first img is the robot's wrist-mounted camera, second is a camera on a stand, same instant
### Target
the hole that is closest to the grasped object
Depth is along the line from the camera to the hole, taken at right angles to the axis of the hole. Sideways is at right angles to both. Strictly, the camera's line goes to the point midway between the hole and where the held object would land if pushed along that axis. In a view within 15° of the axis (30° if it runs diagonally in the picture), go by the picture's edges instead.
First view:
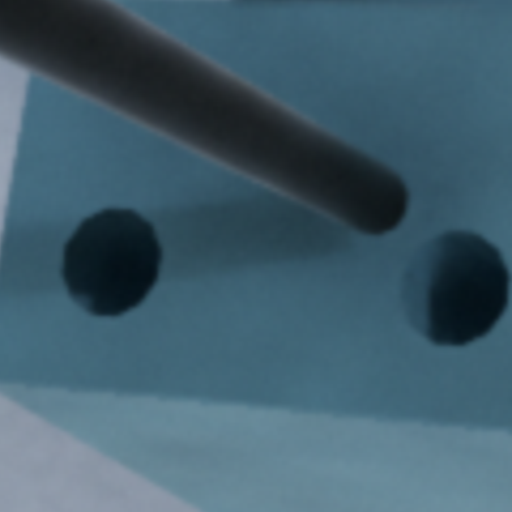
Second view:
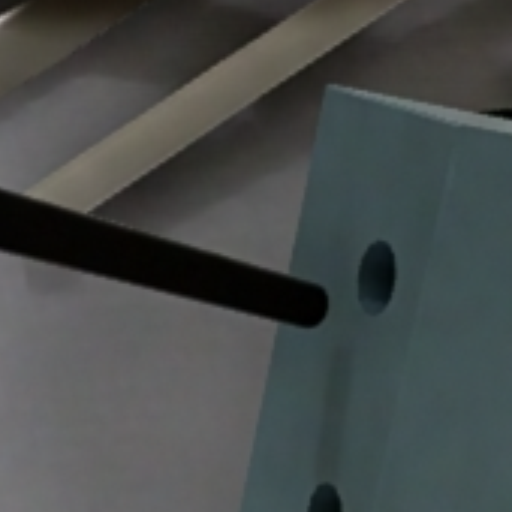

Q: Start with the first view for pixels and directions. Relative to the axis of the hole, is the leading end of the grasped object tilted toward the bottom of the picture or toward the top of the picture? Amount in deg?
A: Up, 3 deg
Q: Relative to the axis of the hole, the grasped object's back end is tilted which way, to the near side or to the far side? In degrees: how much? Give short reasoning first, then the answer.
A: If it were straight, the grasped object would be seen about 31° from end-on
It's seen about 20° from end-on
Its back end leans 31 - 20 = 11° to the near side, so its leading end points to the far side
Answer: Near side, 11 deg
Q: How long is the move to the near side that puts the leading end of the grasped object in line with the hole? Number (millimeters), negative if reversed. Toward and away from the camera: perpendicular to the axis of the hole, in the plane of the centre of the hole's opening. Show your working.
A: The first view: leading end at (377, 201), hole at (454, 288)
The second view: leading end at (318, 308), hole at (376, 277)
Let g be the gap along the axis, d the offset away from the first view's camera, and s the offset downward in the first view
s ≈ -1.7 mm
In the first view it looks 6.7 mm out along the axis: 0.5 g + 0.87 d = 6.7
In the second view it looks 5.1 mm out along the axis: 0.87 g + 0.31 d - 0.39 s = 5.1
Solving: g = 3.0 mm, d = 6.0 mm
Answer: +6.0
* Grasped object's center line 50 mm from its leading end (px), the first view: (91, 45)
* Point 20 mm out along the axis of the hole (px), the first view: (309, 186)
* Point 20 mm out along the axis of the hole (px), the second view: (180, 252)
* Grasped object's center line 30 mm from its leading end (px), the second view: (42, 231)
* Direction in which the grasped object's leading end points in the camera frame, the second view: [0.73, 0.18, 0.66]
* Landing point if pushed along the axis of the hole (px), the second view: (346, 311)
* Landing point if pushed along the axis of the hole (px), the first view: (398, 216)
